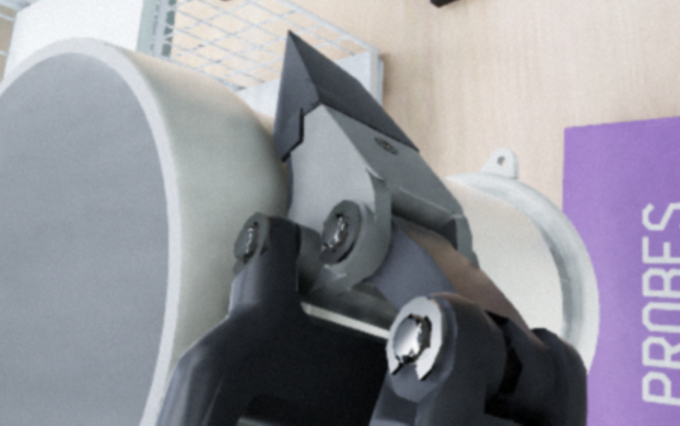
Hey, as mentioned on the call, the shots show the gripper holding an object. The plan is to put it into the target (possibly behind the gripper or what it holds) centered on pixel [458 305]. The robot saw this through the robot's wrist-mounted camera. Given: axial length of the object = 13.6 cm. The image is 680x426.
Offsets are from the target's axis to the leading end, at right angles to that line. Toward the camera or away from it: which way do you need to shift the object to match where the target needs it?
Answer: Away
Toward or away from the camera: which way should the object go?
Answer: Away from the camera
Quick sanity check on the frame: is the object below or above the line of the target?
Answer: Above
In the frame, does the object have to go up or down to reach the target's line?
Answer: It has to go down in the frame.
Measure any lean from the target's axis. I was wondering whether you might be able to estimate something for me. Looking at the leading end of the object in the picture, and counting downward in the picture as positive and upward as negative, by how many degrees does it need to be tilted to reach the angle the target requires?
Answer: +4°
